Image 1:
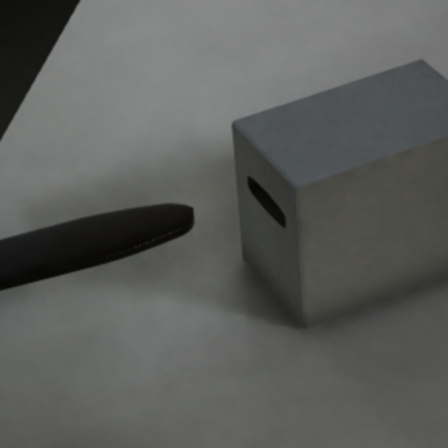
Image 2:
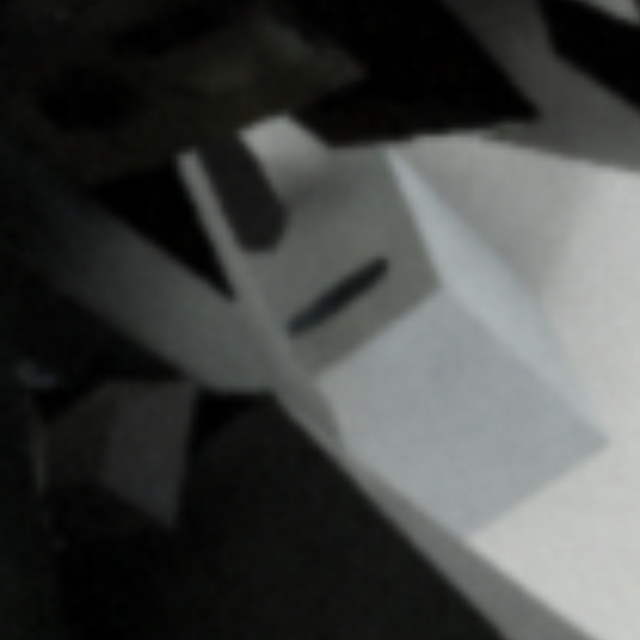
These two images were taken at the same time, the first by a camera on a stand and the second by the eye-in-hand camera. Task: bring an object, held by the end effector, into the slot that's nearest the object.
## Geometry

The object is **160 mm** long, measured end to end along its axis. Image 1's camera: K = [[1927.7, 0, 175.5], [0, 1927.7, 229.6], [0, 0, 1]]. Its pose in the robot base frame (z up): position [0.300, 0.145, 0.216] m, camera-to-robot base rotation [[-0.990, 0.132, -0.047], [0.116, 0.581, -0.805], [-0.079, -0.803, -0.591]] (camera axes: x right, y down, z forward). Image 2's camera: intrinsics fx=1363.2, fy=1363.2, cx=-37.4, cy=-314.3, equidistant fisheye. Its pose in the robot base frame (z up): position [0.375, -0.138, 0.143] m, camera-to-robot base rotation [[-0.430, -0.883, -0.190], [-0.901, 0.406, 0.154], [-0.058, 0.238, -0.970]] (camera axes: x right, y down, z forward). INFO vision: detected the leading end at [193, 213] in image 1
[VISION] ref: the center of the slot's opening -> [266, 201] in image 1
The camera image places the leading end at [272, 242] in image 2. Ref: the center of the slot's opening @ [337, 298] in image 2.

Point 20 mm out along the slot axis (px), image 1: [162, 237]
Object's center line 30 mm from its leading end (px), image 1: [28, 258]
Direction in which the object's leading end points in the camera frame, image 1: [0.92, -0.25, 0.30]
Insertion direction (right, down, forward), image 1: [0.90, -0.31, 0.30]
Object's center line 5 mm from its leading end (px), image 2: [246, 217]
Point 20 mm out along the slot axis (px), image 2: [229, 201]
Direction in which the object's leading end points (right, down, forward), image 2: [0.67, 0.72, 0.19]
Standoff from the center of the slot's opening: 1.36 cm
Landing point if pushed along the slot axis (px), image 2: [344, 306]
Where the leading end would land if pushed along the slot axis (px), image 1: [264, 189]

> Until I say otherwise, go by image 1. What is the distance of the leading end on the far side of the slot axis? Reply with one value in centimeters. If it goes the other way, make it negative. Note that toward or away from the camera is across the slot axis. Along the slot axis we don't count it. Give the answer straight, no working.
-0.08

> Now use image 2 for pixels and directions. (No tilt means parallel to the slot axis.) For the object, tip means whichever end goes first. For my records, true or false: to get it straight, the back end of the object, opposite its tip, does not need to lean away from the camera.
False

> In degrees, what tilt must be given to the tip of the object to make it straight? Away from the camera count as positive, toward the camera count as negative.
-4°
